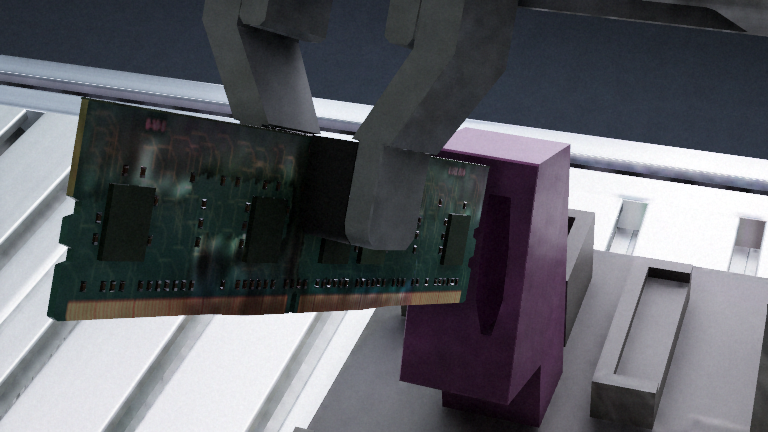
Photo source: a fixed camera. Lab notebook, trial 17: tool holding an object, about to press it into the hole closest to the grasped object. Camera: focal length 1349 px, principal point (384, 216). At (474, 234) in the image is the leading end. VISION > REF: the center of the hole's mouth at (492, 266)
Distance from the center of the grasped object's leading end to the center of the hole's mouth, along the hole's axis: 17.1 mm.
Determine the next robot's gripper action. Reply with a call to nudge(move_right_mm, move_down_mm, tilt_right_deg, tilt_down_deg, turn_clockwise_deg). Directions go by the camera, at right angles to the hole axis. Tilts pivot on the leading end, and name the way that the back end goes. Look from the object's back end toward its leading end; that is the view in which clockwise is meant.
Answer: nudge(-0.3, 11.3, 9, 12, 0)
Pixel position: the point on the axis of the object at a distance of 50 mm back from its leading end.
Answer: (365, 227)
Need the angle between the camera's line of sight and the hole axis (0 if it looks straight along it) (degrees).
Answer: 20°
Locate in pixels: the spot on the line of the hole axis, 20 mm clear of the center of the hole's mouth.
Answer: (469, 286)
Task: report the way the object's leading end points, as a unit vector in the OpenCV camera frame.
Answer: [0.48, 0.04, 0.88]
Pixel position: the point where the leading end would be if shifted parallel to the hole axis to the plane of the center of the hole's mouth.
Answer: (495, 219)
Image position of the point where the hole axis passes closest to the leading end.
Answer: (472, 283)
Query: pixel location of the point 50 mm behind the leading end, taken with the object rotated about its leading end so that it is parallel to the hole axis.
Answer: (400, 287)
